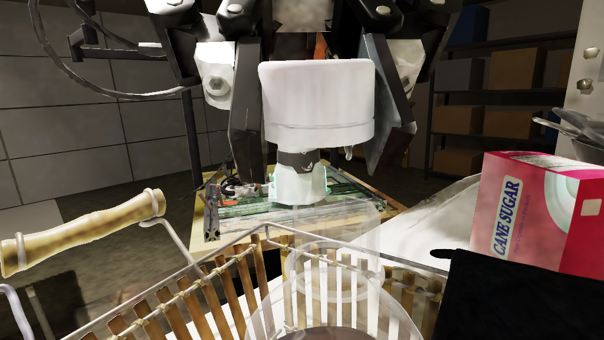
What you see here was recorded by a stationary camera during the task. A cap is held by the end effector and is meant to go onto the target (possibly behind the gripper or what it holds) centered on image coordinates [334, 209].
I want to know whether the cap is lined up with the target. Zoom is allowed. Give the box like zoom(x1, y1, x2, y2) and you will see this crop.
zoom(180, 40, 410, 270)
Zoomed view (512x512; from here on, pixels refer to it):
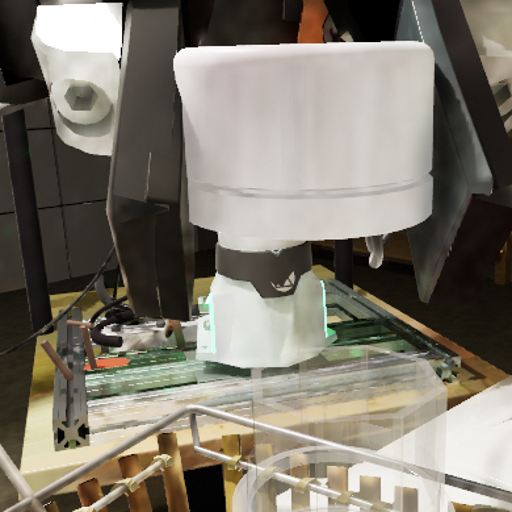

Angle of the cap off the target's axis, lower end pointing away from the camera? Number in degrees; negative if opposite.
4

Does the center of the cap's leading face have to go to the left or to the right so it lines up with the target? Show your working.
Lower end at (303, 208), target at (343, 378)
Gap along the axis ≈ 22.7 mm
Pushed straight on, it lands at (309, 375)
Its miss has a component of 34.2 px to the left
Scale that way ≈ 7.45 px/mm
Offset = 34.2 / 7.45 = 4.6 mm
=> right

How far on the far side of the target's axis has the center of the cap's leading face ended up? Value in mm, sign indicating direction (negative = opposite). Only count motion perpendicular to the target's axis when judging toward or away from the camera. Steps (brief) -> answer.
Lower end at (303, 208), target at (343, 378)
Gap along the axis ≈ 22.7 mm
Pushed straight on, it lands at (309, 375)
Its miss has a component of 3.8 px further from the camera
Scale that way ≈ 2.93 px/mm
Offset = 3.8 / 2.93 = 1.3 mm
=> 1.3

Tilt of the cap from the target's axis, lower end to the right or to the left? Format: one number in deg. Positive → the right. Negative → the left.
-1

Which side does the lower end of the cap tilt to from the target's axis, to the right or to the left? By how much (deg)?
1° left

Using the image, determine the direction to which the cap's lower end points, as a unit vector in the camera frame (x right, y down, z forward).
[0.03, 0.94, 0.34]

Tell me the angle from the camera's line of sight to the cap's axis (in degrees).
77

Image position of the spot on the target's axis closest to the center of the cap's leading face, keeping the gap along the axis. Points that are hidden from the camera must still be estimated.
(340, 208)
